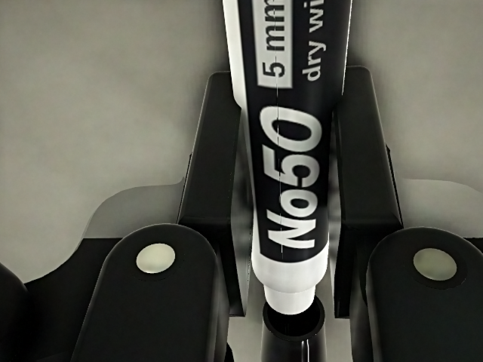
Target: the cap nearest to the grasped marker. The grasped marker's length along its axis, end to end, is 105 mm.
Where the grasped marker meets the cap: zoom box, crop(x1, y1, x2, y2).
crop(180, 142, 400, 362)
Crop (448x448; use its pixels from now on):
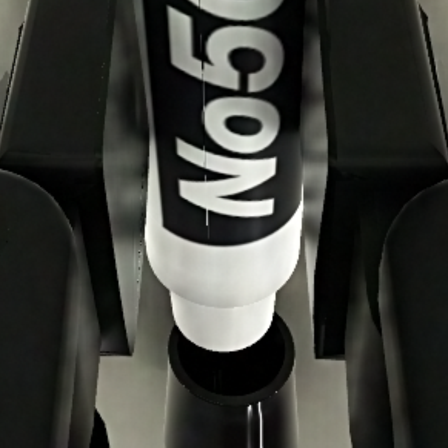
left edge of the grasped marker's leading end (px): (172, 306)
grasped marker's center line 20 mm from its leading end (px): (221, 200)
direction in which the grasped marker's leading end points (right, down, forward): [0.08, 0.73, 0.68]
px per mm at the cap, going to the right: 8.2
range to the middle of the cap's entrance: 12.2 cm
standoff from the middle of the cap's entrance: 6.3 mm
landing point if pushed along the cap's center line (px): (222, 335)
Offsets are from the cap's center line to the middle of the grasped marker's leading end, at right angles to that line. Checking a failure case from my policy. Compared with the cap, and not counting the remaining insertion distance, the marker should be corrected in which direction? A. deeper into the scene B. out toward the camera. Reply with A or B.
B
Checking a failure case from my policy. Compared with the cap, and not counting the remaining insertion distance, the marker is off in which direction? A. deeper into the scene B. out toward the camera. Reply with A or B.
A
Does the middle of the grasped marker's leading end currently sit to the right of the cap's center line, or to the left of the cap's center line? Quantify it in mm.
1.0 mm left
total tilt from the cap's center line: 0.1°
